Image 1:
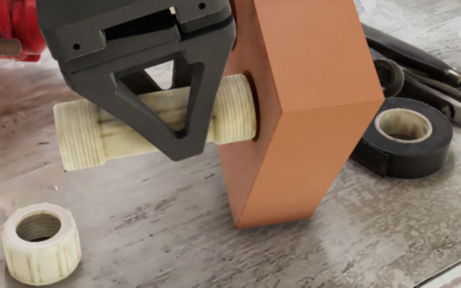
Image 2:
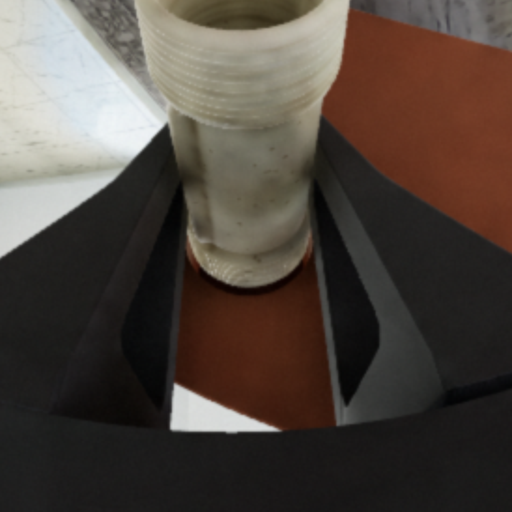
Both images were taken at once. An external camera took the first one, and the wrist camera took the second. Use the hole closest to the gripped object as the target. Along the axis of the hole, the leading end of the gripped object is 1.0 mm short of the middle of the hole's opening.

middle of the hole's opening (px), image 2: [249, 237]
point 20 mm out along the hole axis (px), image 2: [247, 207]
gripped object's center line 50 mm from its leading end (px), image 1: [141, 124]
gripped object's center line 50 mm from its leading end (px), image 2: [246, 127]

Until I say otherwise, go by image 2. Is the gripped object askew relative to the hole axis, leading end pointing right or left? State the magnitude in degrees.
left, 1 degree
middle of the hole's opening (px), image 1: [250, 106]
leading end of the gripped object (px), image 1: [248, 106]
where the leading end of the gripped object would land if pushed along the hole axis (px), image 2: [249, 237]
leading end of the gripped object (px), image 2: [249, 236]
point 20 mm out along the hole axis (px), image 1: [208, 111]

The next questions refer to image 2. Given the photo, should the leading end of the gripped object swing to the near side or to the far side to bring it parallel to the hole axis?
far side

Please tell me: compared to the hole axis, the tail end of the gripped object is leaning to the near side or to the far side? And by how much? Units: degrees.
far side, 3 degrees
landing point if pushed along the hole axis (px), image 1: [250, 105]
